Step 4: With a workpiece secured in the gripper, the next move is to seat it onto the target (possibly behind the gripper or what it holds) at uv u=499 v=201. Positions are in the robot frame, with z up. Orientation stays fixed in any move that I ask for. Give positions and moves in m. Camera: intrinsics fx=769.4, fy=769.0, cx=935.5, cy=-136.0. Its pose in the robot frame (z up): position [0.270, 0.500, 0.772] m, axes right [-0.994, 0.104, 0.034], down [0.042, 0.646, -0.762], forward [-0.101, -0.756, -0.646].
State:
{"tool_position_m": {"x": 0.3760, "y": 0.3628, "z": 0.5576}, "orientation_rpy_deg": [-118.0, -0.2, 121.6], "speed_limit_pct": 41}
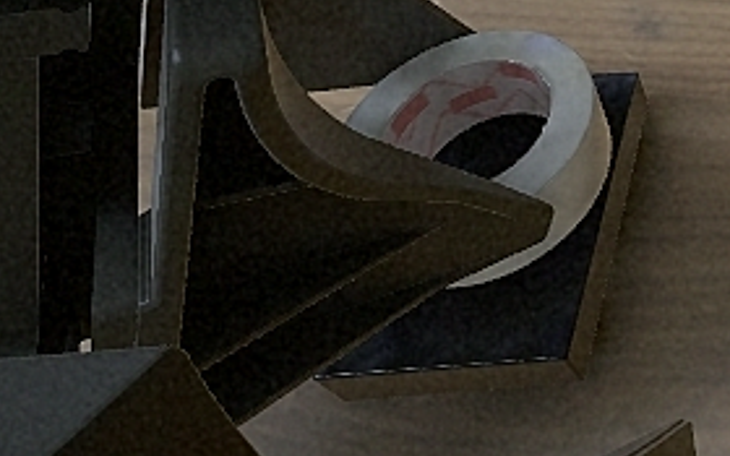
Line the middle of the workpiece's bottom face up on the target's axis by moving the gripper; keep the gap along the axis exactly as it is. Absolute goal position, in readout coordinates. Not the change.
{"x": 0.3771, "y": 0.3663, "z": 0.5576}
